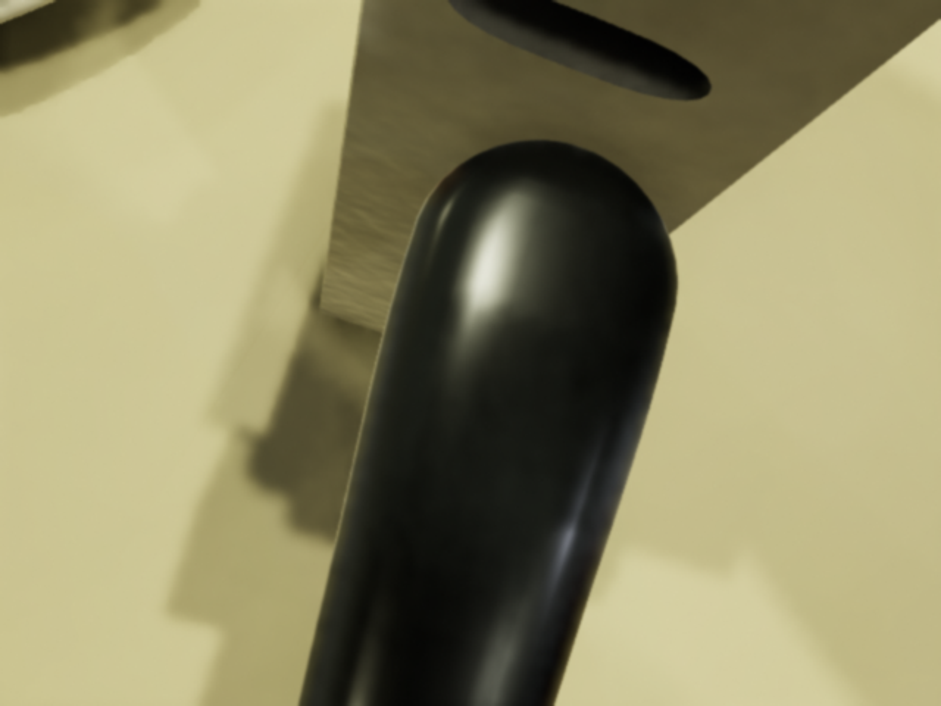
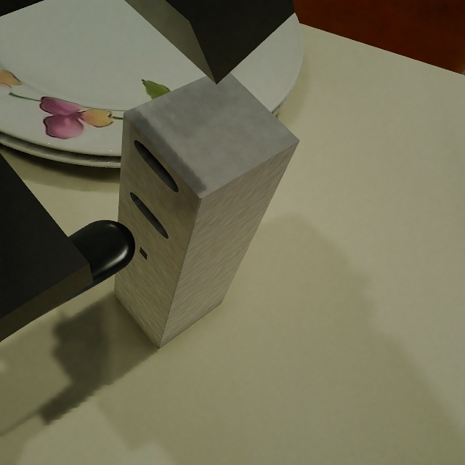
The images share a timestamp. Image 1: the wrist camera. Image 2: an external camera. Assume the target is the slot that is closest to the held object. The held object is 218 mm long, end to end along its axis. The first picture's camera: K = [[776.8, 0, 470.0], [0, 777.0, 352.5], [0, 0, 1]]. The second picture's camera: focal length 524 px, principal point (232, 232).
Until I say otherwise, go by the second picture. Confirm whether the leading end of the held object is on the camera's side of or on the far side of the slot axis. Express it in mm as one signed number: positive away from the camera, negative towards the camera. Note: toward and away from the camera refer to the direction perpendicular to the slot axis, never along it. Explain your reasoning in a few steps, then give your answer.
The second picture: leading end at (129, 230), slot at (148, 215)
The first picture: leading end at (578, 147), slot at (581, 43)
Let g be the gap along the axis, d the offset away from the second picture's camera, and s the offset downward in the second picture
s ≈ 1.2 mm
In the second picture it looks 8.6 mm out along the axis: 0.93 g + 0.37 d = 8.6
In the first picture it looks 1.9 mm across the axis (right is positive): -0.59 d + 0.81 s = 1.9
Solving: g = 9.9 mm, d = -1.6 mm
Final answer: -1.6
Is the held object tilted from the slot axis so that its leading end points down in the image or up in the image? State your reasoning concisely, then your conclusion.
Leading end at (129, 230)
10 mm back along its center line: (106, 245)
If it were straight, that would be at (105, 243)
The difference has a component of 1.8 px down in the image
At about 2.89 px/mm, that's 1.8 / 2.89 = 0.6 mm
Its back end leans asin(0.6 / 10) = 3° that way, so its leading end points up in the image
Final answer: Up
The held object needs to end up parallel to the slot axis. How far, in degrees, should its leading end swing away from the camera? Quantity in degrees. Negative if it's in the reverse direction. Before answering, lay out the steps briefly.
If it were straight, the held object would be seen about 71° from end-on
It's seen about 75° from end-on
Its back end leans 75 - 71 = 4° away from the camera, so its leading end points towards the camera
Final answer: 4
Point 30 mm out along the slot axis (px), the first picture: (490, 382)
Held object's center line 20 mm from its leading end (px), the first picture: (517, 392)
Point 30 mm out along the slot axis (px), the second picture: (77, 255)
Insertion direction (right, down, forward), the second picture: [0.73, -0.48, 0.48]
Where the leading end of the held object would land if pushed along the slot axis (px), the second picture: (151, 217)
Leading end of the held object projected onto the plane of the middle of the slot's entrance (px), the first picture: (605, 44)
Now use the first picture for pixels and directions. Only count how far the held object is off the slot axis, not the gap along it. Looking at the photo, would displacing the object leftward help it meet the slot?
Yes
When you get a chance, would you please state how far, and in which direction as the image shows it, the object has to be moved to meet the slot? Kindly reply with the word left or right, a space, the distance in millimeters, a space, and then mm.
left 1.9 mm
